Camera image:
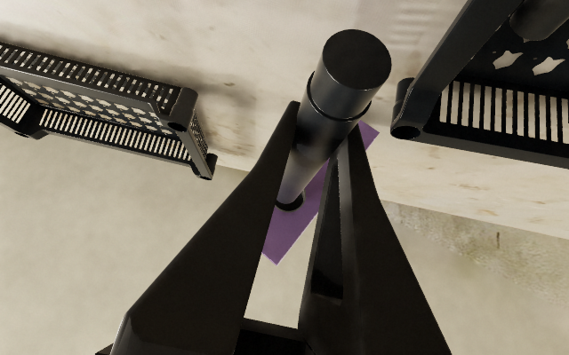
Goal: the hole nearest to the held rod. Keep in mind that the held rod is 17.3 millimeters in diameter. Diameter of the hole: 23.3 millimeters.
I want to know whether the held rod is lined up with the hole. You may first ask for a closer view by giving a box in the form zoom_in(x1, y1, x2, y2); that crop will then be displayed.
zoom_in(230, 140, 330, 240)
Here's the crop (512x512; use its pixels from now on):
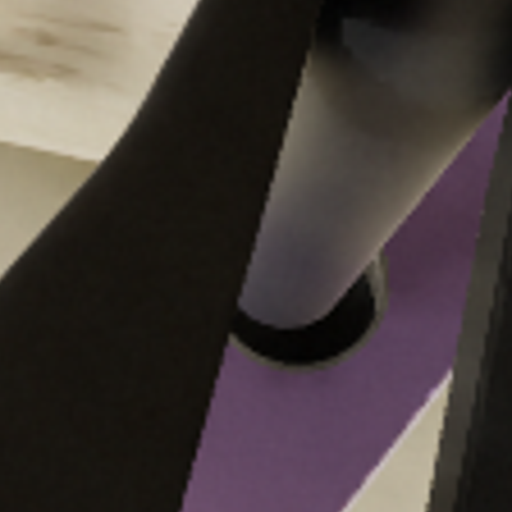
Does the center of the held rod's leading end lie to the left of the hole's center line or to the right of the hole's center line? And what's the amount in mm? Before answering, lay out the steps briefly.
Leading end at (285, 264), hole at (298, 281)
Gap along the axis ≈ 6.3 mm
Pushed straight in, it lands at (285, 276)
Its miss has a component of 13.3 px to the left
Scale that way ≈ 7.2 px/mm
Offset = 13.3 / 7.2 = 1.8 mm
So: left, 1.8 mm
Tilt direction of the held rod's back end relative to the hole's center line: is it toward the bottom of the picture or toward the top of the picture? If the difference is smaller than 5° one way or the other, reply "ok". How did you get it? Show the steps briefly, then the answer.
Leading end at (285, 264)
50 mm back along its center line: (340, 161)
If it were straight, that would be at (283, 134)
The difference has a component of 25.0 px toward the bottom of the picture
At about 9.33 px/mm, that's 25.0 / 9.33 = 2.7 mm
Its back end leans asin(2.7 / 50) = 3° that way, so its leading end points toward the top of the picture
So: ok
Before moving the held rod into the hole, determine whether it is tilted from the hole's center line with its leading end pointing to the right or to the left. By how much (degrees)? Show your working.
Leading end at (285, 264)
50 mm back along its center line: (340, 161)
If it were straight, that would be at (283, 134)
The difference has a component of 57.4 px to the right
At about 9.92 px/mm, that's 57.4 / 9.92 = 5.8 mm
Its back end leans asin(5.8 / 50) = 7° that way, so its leading end points to the left
So: left, 7°
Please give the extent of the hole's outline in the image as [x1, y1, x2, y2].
[214, 201, 382, 364]
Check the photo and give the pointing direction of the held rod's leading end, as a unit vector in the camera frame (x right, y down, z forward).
[-0.11, 0.26, 0.96]
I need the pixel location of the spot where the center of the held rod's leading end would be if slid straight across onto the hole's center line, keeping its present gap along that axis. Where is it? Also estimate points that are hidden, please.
(298, 269)
